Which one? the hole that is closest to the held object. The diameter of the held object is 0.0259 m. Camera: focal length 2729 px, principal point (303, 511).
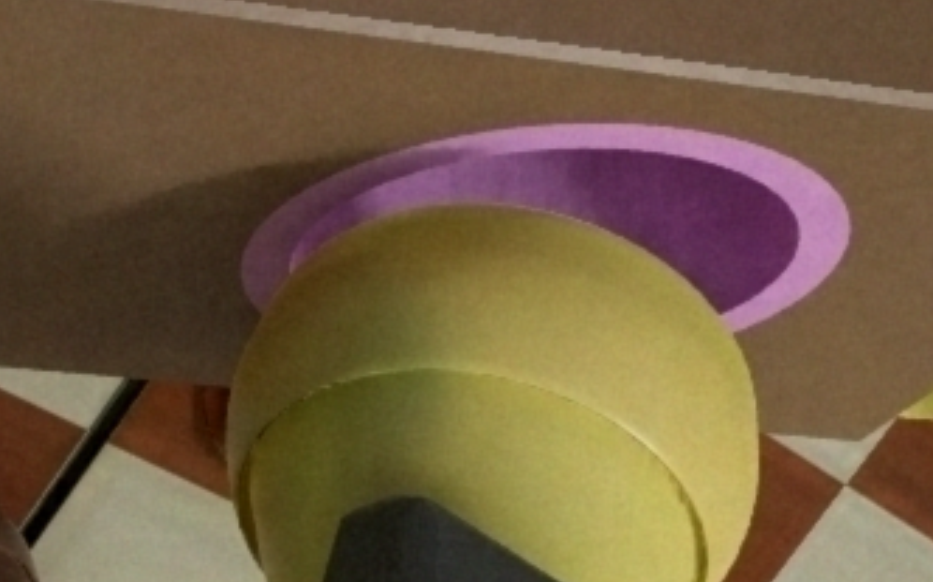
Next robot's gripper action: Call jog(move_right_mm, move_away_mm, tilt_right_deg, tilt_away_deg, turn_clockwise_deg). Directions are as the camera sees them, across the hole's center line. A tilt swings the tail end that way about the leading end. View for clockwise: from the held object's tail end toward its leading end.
jog(2.3, 4.6, 12, 24, 0)
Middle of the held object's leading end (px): (506, 381)
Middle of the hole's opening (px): (543, 262)
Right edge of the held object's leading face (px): (760, 401)
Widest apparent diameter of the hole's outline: 510 px
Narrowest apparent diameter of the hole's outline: 206 px
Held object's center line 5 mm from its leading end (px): (489, 454)
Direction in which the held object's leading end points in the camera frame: [0.22, -0.74, 0.64]
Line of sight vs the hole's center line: 66°
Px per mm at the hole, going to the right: 19.2
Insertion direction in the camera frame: [-0.04, -0.95, 0.32]
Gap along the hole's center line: 8.3 mm
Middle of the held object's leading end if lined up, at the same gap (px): (554, 410)
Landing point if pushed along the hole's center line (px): (496, 228)
